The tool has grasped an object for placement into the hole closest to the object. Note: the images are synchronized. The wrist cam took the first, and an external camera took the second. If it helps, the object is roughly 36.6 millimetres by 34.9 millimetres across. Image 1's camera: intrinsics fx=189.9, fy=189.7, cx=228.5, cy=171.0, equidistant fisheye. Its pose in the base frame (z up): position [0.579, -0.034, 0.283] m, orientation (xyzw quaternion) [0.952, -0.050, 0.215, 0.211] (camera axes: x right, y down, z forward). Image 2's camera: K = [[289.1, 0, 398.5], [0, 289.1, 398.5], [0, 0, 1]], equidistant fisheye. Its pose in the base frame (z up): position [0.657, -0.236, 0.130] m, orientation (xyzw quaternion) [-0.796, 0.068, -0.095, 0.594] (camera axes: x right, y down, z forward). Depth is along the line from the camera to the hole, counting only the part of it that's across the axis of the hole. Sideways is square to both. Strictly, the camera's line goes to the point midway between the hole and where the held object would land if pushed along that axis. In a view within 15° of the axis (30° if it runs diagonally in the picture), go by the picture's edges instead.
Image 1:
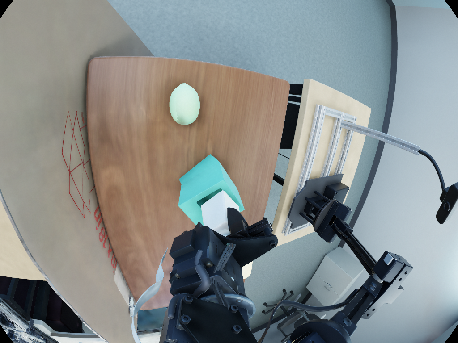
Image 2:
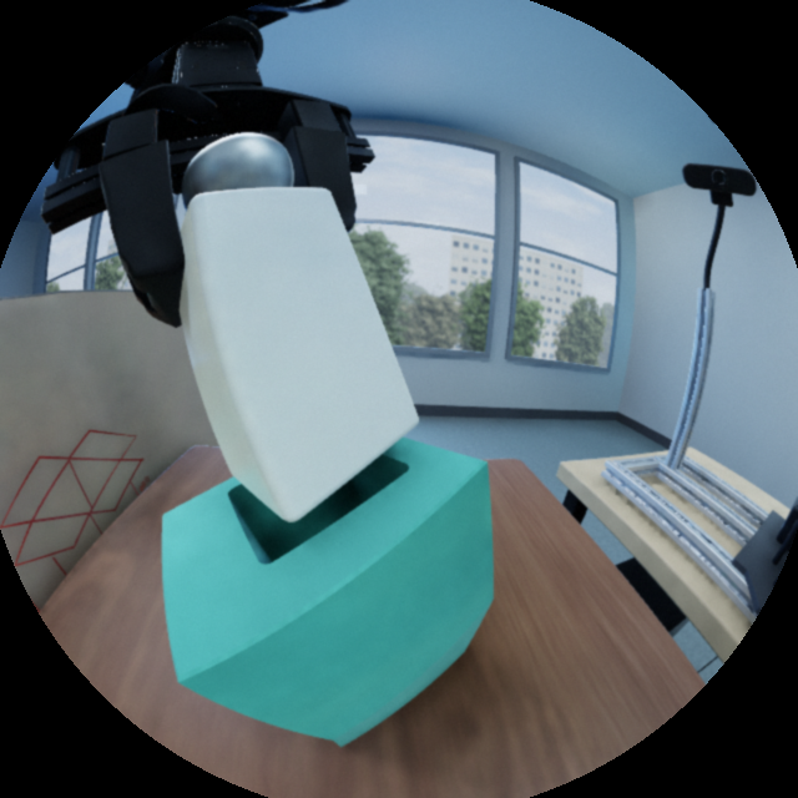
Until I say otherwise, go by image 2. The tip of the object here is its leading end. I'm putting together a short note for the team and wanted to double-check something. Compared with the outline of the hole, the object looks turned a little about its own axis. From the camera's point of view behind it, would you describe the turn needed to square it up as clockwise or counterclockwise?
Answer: Clockwise
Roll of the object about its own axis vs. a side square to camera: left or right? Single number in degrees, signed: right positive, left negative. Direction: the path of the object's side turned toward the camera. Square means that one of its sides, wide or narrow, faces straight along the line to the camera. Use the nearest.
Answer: 25
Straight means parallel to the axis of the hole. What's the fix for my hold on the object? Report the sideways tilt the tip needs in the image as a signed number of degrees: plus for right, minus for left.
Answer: -2°
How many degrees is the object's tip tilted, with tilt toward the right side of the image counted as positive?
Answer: 2°
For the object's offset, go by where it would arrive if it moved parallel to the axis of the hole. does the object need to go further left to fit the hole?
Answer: yes
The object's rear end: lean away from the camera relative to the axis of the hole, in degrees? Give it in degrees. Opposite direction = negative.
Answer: 1
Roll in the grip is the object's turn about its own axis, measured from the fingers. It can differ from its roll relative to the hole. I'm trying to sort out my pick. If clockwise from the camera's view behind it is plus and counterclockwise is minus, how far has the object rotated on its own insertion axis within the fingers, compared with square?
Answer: -9°
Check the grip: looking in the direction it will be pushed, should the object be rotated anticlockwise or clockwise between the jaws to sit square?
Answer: It should be rotated clockwise between the jaws.
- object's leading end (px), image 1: (220, 206)
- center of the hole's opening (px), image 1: (215, 204)
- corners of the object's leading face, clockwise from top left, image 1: (200, 205), (222, 189), (239, 206), (217, 221)
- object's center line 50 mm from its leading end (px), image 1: (223, 232)
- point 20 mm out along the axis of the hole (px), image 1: (216, 213)
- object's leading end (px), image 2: (318, 453)
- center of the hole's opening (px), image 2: (306, 483)
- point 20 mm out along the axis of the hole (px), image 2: (274, 407)
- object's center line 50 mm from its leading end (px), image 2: (246, 240)
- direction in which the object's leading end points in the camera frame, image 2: [0.26, 0.91, 0.33]
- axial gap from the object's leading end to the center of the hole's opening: 6.2 mm
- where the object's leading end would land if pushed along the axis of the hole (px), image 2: (327, 475)
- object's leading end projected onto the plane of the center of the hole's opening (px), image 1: (219, 203)
